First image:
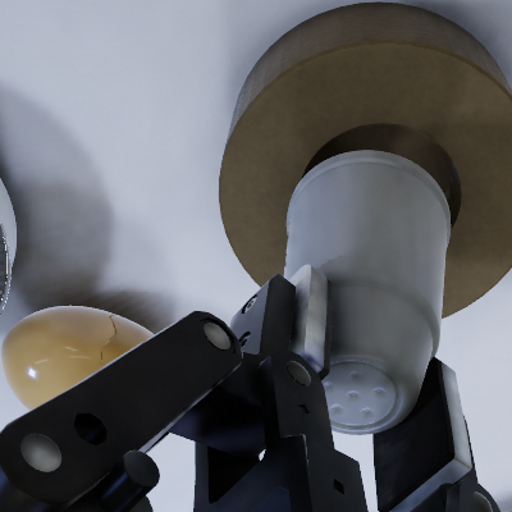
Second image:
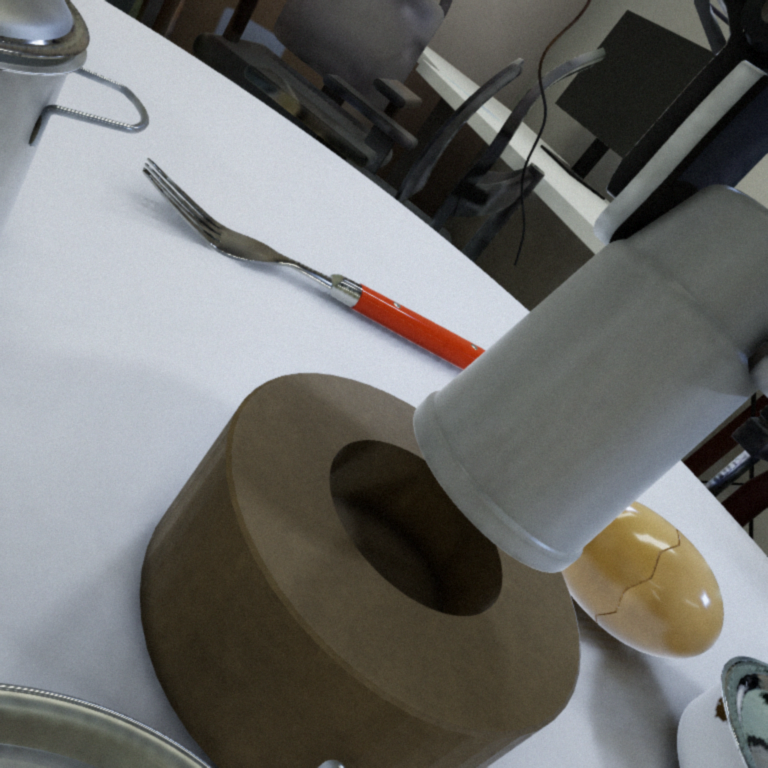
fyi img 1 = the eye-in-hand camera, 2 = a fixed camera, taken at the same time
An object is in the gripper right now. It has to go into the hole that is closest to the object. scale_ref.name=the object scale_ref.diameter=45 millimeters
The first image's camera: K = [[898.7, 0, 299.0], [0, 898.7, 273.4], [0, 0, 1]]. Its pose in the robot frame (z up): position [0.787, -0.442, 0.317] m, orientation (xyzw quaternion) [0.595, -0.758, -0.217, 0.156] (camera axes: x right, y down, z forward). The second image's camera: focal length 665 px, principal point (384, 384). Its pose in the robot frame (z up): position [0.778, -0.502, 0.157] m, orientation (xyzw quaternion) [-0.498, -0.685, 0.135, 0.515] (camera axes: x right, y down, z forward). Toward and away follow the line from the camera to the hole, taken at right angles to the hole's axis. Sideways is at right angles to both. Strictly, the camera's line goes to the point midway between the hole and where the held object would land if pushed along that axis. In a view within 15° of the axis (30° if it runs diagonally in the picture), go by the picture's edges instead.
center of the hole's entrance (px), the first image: (379, 200)
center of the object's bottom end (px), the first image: (368, 219)
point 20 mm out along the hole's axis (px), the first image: (383, 231)
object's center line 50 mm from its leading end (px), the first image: (357, 334)
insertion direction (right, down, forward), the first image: [0.02, -0.51, 0.86]
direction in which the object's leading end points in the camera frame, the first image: [0.11, -0.59, 0.80]
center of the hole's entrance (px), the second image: (419, 520)
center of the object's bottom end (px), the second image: (488, 484)
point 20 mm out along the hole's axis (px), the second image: (474, 463)
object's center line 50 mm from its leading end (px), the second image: (677, 317)
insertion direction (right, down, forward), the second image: [-0.57, 0.70, 0.43]
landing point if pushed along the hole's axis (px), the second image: (432, 540)
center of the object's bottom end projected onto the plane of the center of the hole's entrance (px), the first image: (365, 188)

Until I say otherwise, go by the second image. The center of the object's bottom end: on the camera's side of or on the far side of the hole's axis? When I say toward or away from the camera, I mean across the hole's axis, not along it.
camera's side

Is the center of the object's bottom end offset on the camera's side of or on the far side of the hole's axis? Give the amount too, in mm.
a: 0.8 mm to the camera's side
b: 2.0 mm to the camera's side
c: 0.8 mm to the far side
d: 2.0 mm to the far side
b

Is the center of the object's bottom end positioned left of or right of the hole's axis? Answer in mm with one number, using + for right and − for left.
5.3

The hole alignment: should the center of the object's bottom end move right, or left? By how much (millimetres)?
left, 5.3 mm

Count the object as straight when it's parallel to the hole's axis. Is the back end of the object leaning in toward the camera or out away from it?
away

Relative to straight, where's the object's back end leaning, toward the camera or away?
It's leaning away from the camera.

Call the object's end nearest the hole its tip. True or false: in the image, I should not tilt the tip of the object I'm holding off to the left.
True

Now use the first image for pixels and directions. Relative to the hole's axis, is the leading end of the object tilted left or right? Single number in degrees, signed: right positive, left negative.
6

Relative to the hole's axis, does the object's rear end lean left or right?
left
